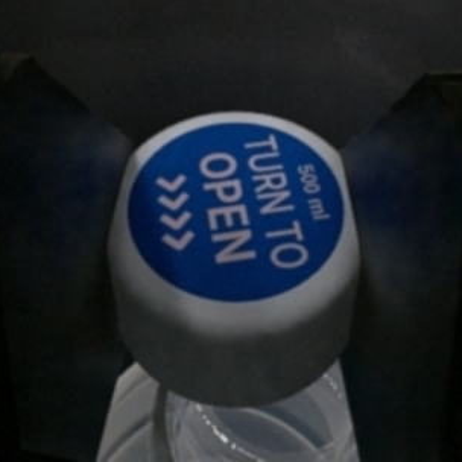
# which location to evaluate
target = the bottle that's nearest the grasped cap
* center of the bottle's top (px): [282, 357]
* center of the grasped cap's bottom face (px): [236, 281]
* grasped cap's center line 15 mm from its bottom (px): [235, 209]
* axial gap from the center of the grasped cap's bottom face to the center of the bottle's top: 4.5 mm
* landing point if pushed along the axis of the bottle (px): [232, 300]
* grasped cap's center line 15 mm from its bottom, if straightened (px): [247, 209]

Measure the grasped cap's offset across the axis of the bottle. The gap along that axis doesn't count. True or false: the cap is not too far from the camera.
False

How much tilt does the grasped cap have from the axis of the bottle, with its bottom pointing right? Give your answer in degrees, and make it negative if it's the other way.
5

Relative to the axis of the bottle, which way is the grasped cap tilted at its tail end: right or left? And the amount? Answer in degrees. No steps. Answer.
left, 5°

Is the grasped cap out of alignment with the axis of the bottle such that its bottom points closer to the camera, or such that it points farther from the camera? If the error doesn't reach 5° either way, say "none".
none

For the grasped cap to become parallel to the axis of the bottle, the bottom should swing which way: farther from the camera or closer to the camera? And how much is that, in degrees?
closer, 2°
